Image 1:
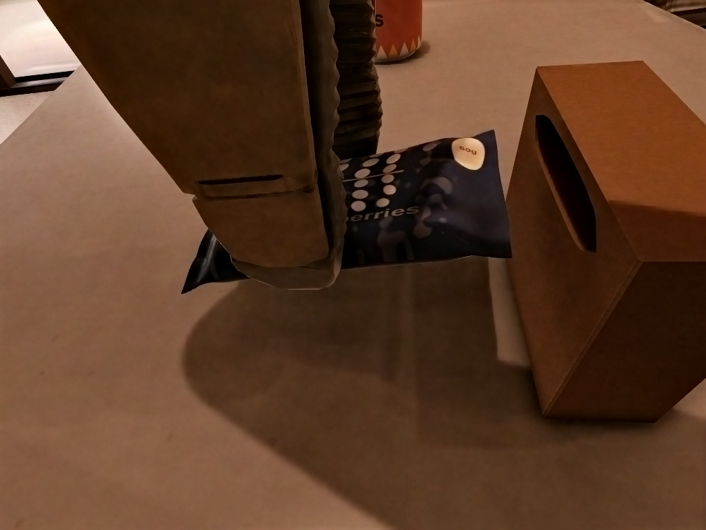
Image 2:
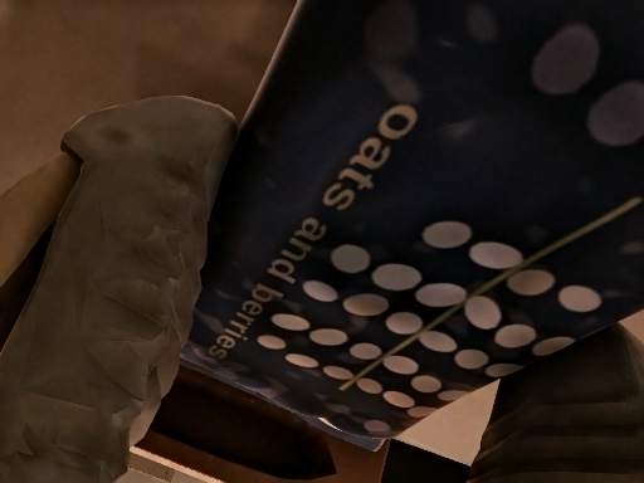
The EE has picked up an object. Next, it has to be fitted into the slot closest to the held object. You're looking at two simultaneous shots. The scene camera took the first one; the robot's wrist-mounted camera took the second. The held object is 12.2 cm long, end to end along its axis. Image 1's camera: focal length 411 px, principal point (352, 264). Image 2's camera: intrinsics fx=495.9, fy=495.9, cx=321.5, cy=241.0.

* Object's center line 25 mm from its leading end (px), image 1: (427, 194)
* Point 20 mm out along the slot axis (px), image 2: (234, 413)
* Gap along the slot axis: 15.0 mm
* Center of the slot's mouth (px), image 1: (560, 173)
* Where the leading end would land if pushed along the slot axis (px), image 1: (551, 181)
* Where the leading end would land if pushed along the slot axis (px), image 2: (244, 406)
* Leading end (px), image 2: (255, 398)
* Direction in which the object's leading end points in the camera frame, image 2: [-0.45, 0.54, 0.71]
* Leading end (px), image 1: (503, 182)
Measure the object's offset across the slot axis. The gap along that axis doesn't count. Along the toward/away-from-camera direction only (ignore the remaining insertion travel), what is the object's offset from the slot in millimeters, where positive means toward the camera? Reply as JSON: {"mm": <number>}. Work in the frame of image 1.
{"mm": -6.8}
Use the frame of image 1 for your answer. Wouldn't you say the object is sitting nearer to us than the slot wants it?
No
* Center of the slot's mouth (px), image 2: (221, 422)
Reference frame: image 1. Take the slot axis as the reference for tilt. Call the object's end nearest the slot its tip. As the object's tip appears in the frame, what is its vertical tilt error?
Tip tilted up
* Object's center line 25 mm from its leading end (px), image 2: (298, 360)
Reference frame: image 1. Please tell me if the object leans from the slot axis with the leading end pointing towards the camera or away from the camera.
Towards
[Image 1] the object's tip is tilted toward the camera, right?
yes
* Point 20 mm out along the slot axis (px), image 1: (492, 175)
